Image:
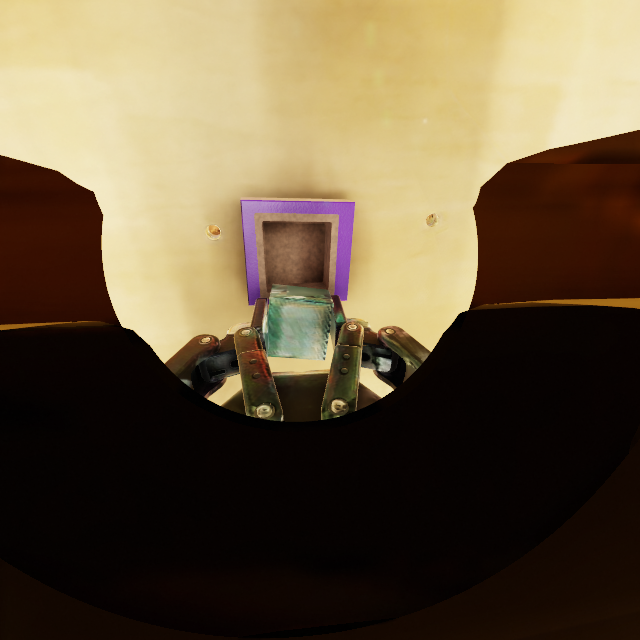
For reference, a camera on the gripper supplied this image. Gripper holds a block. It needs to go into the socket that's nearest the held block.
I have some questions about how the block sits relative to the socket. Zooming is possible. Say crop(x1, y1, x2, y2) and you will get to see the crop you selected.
crop(160, 150, 410, 400)
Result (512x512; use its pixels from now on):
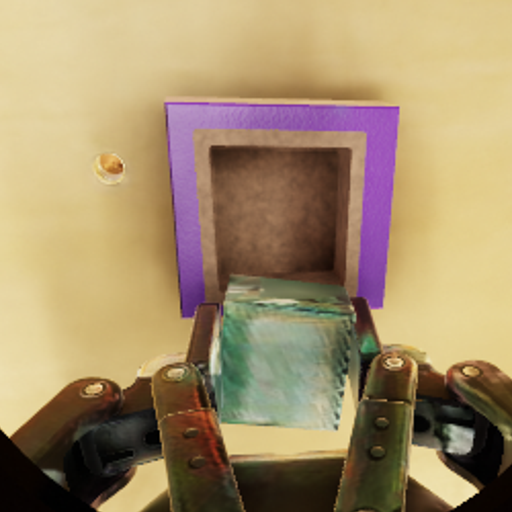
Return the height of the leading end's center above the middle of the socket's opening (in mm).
7
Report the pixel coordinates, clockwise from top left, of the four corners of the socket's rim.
[209, 145], [352, 146], [344, 287], [216, 292]
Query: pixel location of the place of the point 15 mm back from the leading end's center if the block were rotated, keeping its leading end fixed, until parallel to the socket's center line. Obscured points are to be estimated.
[289, 355]
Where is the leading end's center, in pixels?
[282, 335]
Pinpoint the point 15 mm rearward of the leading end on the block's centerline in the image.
[283, 354]
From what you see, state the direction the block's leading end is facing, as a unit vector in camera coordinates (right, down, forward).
[-0.08, -0.42, 0.90]
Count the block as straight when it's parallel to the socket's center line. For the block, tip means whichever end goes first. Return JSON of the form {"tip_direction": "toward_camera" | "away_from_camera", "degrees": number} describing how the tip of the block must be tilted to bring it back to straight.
{"tip_direction": "toward_camera", "degrees": 4}
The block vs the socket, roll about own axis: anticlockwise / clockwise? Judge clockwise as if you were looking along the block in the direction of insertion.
Clockwise
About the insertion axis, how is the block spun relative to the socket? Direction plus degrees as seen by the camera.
CW 6°
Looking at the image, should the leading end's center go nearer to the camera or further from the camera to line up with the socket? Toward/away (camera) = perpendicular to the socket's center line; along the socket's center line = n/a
Nearer
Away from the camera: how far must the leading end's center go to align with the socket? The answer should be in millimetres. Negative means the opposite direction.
-34
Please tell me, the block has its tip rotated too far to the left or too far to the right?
Too far to the right.
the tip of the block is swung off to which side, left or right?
right
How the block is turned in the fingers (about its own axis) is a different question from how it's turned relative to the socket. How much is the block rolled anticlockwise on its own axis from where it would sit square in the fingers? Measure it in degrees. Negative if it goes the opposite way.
-8
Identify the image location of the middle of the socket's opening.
[282, 221]
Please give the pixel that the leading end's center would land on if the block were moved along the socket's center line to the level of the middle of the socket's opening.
[279, 327]
